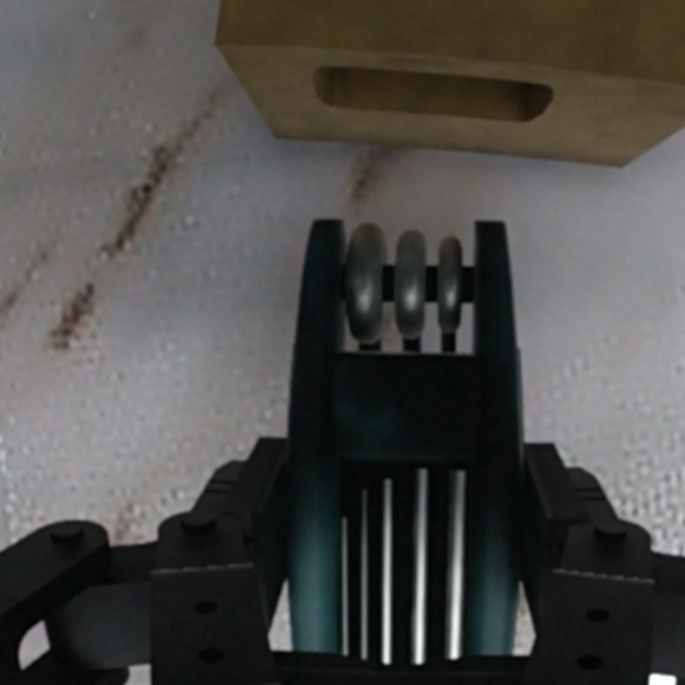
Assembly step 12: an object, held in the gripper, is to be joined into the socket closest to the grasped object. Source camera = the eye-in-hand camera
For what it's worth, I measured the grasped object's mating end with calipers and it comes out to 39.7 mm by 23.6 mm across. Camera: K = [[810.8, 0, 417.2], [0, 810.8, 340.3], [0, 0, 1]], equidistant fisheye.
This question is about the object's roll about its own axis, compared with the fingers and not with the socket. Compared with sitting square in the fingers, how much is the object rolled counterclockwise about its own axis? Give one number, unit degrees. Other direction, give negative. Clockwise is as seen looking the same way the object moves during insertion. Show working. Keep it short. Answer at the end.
Across its leading end, its midline runs from x=313, y=219 to x=505, y=221
Square in the fingers, that would run from x=312, y=218 to x=505, y=222
So it's rolled about 2° counterclockwise
=> +2

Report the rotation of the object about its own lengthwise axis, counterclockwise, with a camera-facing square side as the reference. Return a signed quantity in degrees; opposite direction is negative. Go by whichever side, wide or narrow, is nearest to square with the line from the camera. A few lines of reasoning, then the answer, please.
Across its leading end, its midline runs from x=313, y=219 to x=505, y=221
Square to the camera, that would run from x=312, y=218 to x=505, y=222
So it's rolled about 2° counterclockwise
=> +2

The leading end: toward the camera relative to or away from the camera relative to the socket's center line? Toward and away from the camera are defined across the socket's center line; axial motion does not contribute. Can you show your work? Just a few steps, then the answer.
Leading end at x=409, y=219, socket at x=431, y=95
Gap along the axis ≈ 25.9 mm
Pushed straight in, it lands at x=419, y=80
Its miss has a component of 13.8 px toward the camera
Scale that way ≈ 1.48 px/mm
Offset = 13.8 / 1.48 = 9.3 mm
=> Toward

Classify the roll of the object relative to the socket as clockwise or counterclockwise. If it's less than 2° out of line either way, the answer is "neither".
Counterclockwise

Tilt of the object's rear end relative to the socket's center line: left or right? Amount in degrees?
3° right

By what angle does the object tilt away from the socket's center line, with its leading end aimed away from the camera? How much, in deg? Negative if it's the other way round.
0
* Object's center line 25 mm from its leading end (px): x=406, y=360
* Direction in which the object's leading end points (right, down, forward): [0.02, -1.00, -0.03]
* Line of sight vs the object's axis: 83°
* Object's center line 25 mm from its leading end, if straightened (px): x=398, y=359
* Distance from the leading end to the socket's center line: 9.6 mm
